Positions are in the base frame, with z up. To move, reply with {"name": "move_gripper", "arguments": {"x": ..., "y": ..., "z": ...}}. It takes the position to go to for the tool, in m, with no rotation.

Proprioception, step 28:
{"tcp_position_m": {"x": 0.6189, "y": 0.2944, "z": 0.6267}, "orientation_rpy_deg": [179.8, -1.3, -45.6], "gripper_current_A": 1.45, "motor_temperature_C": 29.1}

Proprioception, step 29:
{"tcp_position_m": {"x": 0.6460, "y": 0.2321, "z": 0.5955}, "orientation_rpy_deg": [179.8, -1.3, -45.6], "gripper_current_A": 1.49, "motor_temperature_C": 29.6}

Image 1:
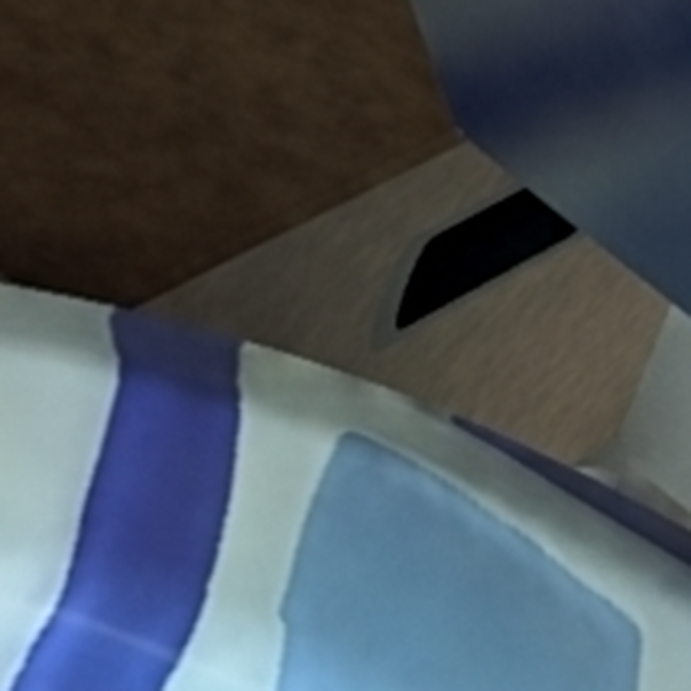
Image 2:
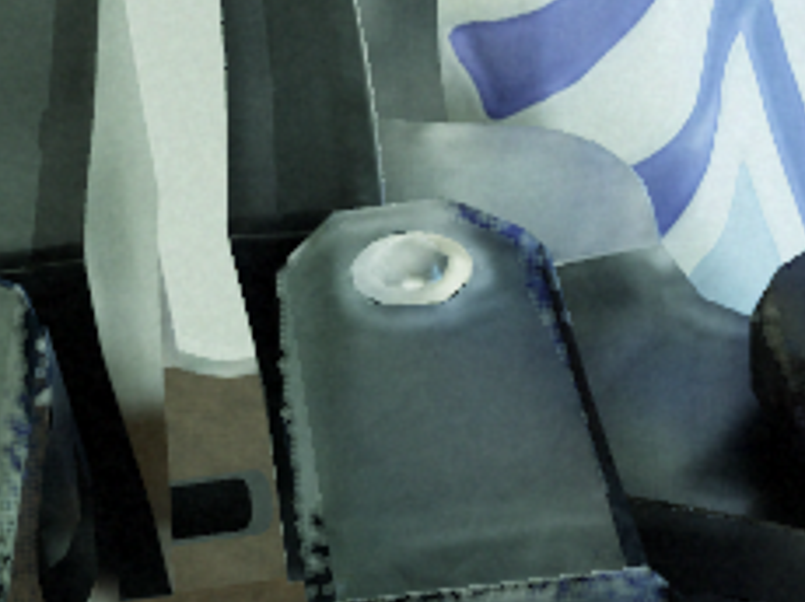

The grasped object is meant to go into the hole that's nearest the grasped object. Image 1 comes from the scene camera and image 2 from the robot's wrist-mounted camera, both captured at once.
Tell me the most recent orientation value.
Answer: [179.8, -1.3, -45.6]
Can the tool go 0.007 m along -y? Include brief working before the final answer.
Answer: Now at {"x": 0.6460, "y": 0.2321, "z": 0.5955}
Move by {"x": 0.0000, "y": -0.0070, "z": 0.0000}
x: 0.6460 + 0.0000 = 0.6460
y: 0.2321 - 0.0070 = 0.2251
z: 0.5955 + 0.0000 = 0.5955
So: {"name": "move_gripper", "arguments": {"x": 0.6460, "y": 0.2251, "z": 0.5955}}
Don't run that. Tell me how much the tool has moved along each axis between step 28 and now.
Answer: {"x": 0.0271, "y": -0.0623, "z": -0.0312}
